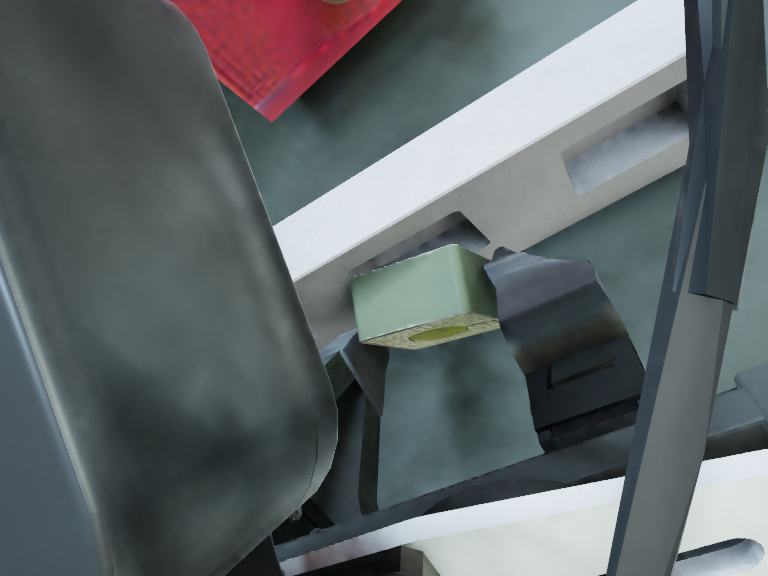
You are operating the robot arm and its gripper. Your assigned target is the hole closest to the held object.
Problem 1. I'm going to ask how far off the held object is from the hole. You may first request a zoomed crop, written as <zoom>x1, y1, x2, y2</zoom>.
<zoom>260, 130, 530, 400</zoom>
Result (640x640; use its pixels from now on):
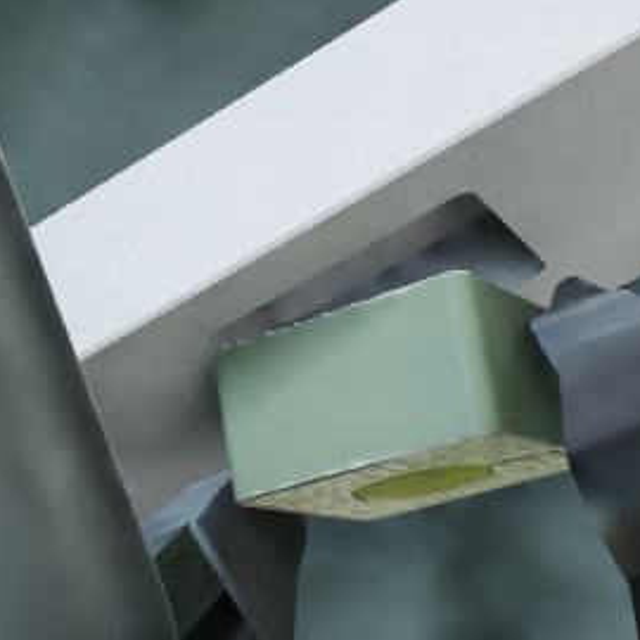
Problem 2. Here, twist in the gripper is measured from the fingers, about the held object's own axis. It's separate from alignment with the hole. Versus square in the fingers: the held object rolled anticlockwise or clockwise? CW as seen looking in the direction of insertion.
anticlockwise
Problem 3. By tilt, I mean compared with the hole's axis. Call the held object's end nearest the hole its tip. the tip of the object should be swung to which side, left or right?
left
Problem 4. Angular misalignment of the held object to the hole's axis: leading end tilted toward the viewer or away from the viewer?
toward
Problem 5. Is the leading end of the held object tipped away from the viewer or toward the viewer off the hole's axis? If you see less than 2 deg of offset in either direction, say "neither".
toward
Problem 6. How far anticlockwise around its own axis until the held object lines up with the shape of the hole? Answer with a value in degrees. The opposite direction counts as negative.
-8
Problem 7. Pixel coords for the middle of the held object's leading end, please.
[396, 335]
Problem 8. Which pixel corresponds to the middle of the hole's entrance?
[383, 303]
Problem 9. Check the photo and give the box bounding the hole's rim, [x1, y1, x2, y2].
[196, 187, 549, 394]
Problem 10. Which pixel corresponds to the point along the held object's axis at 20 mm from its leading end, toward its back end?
[422, 477]
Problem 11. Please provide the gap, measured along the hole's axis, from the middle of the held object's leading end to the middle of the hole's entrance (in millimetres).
5.0 mm
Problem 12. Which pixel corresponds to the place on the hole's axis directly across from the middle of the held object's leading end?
[397, 334]
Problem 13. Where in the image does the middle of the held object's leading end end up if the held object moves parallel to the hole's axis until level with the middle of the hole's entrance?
[382, 303]
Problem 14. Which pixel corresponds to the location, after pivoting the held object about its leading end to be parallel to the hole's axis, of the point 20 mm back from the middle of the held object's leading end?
[455, 465]
